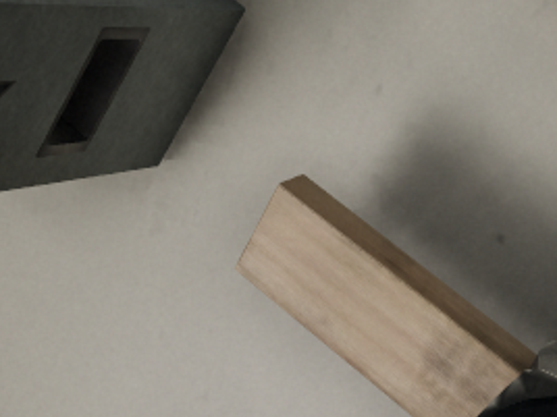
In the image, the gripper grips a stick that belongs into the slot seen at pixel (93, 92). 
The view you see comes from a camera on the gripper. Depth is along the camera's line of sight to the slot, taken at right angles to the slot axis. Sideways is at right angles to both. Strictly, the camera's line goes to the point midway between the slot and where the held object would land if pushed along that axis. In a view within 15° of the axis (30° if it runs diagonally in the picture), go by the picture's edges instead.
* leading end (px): [267, 220]
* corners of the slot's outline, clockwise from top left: [101, 38], [141, 38], [86, 141], [44, 146]
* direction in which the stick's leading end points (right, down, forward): [-0.77, -0.55, 0.33]
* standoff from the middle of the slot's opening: 33.1 mm
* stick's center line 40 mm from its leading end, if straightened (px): [461, 383]
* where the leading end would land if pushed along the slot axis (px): [125, 101]
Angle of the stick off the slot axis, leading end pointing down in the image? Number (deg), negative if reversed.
1
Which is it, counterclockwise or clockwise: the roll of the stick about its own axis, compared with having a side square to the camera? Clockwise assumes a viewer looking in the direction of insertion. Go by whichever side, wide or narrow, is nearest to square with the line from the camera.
counterclockwise
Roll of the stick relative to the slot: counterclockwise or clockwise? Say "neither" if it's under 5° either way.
counterclockwise
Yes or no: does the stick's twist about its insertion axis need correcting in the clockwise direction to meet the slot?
Yes
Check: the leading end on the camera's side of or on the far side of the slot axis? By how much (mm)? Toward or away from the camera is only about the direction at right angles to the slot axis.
far side, 9.9 mm
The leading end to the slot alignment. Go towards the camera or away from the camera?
towards
